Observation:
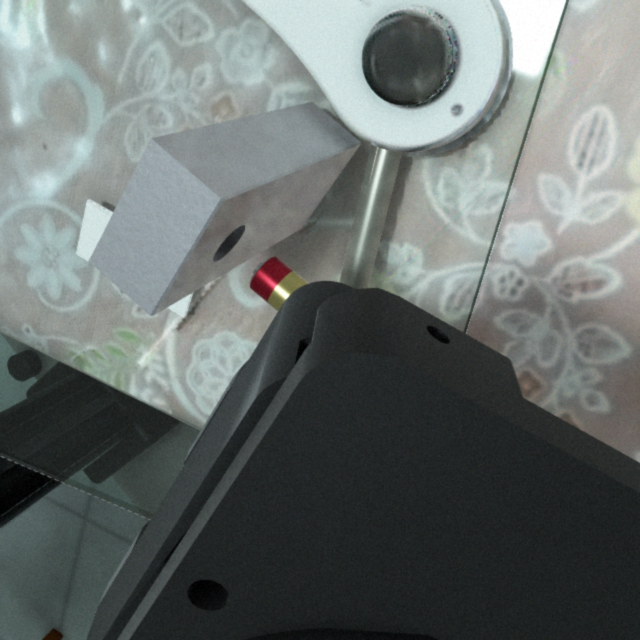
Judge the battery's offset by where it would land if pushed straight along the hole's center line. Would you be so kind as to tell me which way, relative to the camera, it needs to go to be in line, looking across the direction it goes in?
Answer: Toward the camera

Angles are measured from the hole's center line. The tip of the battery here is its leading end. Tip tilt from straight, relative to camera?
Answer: 3.7° away from the camera.

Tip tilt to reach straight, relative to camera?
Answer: 3.7° toward the camera.

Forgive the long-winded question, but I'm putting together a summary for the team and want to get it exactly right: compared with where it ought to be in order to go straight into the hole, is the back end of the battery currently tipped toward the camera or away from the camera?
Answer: Toward
